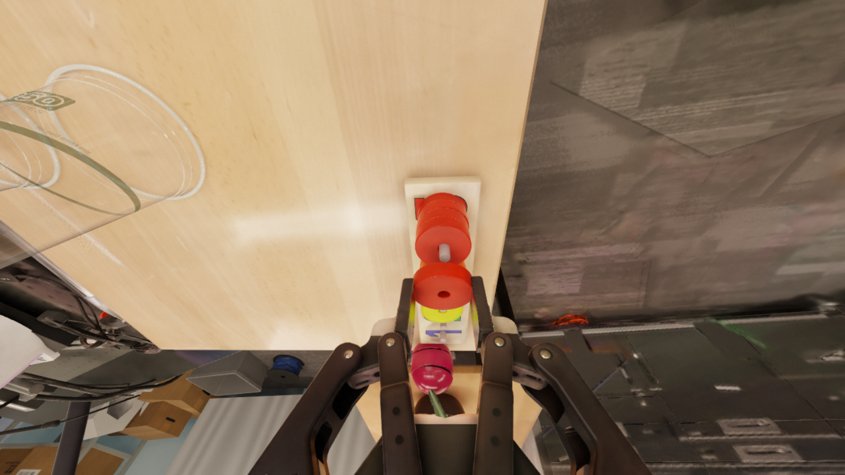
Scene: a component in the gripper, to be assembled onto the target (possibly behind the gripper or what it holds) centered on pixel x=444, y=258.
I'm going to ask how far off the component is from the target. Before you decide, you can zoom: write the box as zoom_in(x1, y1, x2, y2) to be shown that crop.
zoom_in(390, 240, 490, 340)
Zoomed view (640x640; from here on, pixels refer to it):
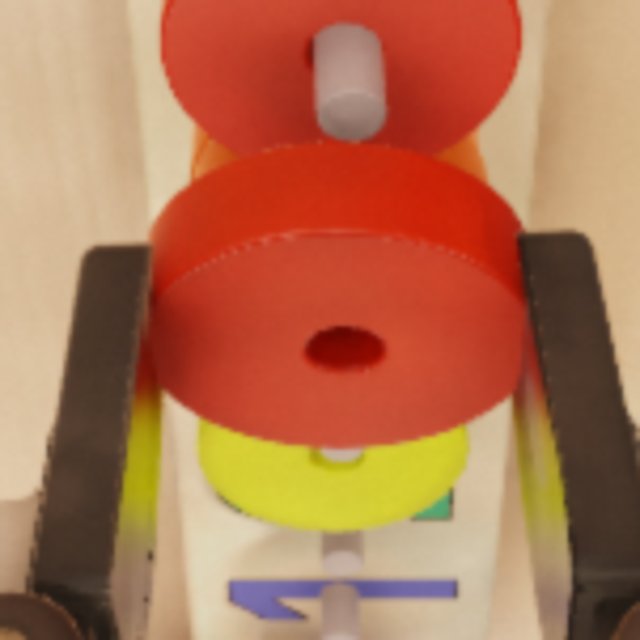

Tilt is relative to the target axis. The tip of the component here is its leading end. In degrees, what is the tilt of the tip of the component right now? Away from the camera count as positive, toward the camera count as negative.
-7°

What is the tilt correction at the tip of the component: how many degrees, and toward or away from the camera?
7° away from the camera

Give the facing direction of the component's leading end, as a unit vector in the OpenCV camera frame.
[0.04, -0.72, 0.70]

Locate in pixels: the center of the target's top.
(351, 119)

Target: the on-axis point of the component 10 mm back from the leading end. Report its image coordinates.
(337, 348)

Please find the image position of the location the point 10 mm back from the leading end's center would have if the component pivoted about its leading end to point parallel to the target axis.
(339, 340)

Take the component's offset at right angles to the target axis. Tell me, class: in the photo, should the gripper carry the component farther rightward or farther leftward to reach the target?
It should carry it farther rightward.

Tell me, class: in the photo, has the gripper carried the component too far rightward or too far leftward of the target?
It has carried it too far leftward.

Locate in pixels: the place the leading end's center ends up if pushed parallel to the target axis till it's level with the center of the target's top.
(333, 191)

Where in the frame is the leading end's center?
(336, 259)

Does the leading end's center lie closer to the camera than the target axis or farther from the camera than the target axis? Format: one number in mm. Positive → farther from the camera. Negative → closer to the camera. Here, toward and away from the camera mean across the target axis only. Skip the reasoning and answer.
10

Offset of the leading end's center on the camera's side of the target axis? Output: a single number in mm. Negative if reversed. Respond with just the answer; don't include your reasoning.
-10
